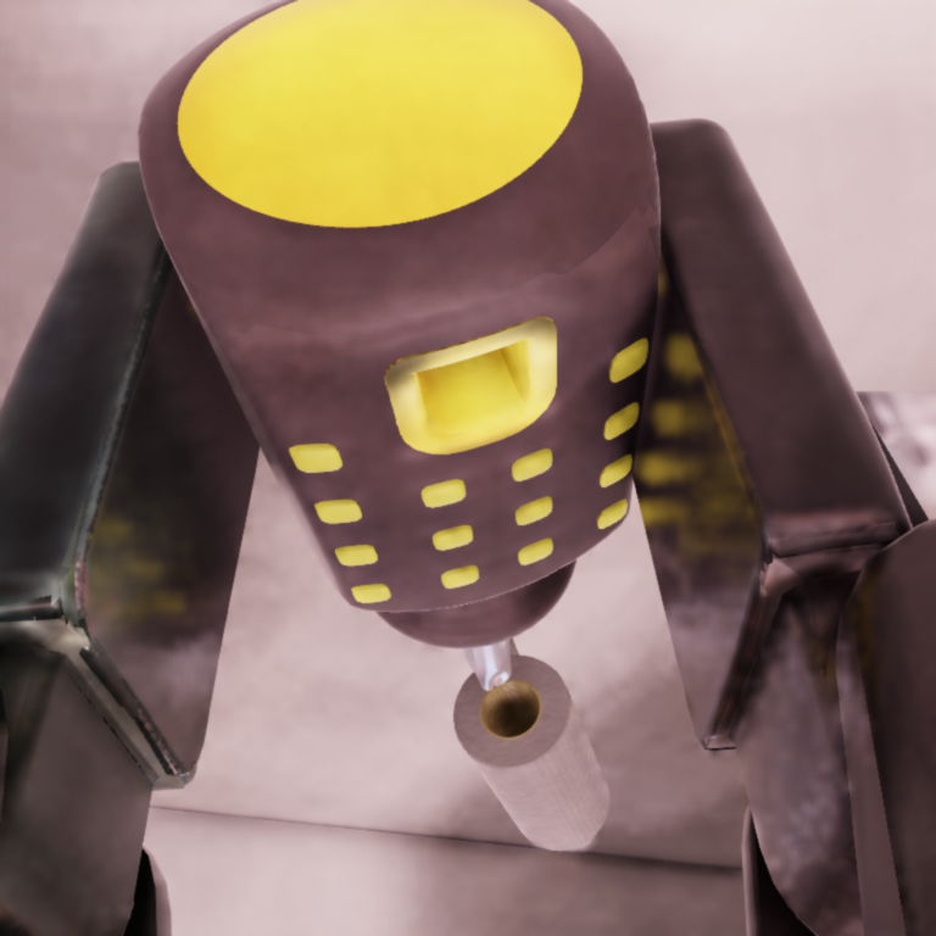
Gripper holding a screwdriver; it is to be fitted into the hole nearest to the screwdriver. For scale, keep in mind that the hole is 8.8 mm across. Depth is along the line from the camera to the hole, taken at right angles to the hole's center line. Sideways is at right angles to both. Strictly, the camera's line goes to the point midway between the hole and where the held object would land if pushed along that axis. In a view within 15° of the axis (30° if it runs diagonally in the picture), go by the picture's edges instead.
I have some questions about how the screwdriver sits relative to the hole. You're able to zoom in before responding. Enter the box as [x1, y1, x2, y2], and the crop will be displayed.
[370, 570, 570, 770]
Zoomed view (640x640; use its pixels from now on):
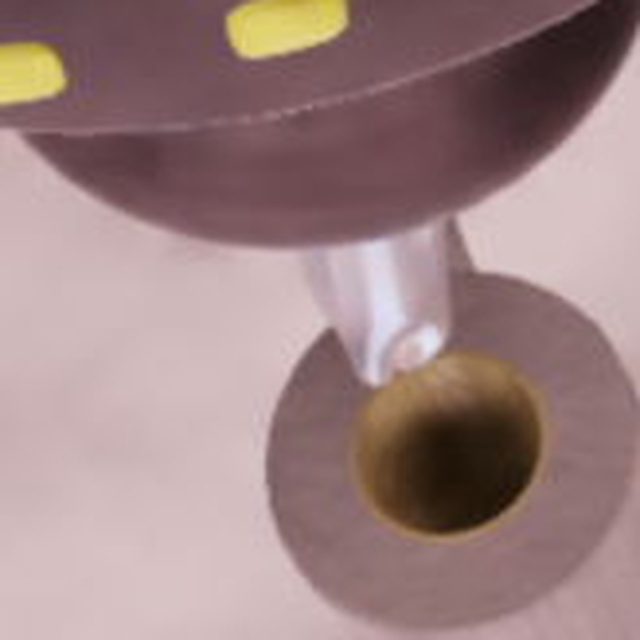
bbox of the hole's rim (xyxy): [357, 357, 540, 533]

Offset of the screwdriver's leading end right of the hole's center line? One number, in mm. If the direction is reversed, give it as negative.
-0.4
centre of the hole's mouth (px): (448, 443)
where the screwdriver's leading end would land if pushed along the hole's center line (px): (423, 419)
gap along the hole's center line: 6.1 mm
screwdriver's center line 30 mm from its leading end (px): (342, 89)
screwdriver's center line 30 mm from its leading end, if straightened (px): (204, 23)
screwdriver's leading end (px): (393, 363)

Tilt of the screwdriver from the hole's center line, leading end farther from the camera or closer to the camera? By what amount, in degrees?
farther, 10 deg

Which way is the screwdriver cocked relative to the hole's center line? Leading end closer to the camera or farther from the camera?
farther

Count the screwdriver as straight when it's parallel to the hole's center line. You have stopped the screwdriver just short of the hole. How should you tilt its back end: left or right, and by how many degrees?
Left, 6°

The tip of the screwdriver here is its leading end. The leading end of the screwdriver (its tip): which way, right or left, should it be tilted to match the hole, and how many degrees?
Right, 6°

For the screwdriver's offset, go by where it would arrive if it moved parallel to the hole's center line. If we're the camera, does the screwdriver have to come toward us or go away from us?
toward us

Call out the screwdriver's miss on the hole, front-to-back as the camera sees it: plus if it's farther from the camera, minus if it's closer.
+1.7 mm
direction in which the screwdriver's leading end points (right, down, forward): [0.09, 0.53, 0.84]
